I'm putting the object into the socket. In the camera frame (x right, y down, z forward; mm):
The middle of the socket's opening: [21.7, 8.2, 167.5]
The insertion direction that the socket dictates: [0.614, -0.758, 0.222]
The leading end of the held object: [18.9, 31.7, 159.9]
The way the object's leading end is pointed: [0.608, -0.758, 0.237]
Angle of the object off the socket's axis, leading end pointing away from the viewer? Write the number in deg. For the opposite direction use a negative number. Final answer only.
1
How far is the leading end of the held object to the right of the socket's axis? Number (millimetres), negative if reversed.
12.9
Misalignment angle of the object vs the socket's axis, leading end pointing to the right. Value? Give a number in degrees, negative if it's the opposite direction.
0
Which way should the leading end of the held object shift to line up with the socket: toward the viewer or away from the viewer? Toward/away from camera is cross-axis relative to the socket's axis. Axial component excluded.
Away
